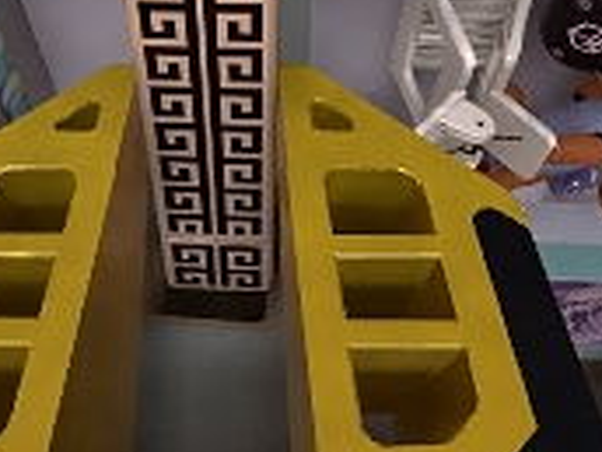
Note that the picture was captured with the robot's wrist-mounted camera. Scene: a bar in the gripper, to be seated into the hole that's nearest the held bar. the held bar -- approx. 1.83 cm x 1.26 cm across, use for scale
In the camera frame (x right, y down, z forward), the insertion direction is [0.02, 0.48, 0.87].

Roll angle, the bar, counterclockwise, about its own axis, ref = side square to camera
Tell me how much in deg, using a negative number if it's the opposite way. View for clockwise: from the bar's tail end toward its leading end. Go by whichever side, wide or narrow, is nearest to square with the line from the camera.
-7.0
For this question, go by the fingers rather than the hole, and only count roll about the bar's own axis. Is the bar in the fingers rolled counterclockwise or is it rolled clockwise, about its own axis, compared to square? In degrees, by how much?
clockwise, 2.4 degrees
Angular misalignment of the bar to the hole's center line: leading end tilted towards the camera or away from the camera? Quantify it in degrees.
towards, 12.3 degrees
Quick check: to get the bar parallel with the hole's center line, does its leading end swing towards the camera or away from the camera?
away
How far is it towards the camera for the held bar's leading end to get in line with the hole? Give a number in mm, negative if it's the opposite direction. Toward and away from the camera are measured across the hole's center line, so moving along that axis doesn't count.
1.5
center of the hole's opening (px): (210, 277)
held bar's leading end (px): (220, 262)
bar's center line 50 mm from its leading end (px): (208, 63)
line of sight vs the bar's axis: 31.6 degrees
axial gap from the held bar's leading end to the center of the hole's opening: 3.2 mm
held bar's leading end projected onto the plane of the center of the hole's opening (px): (221, 267)
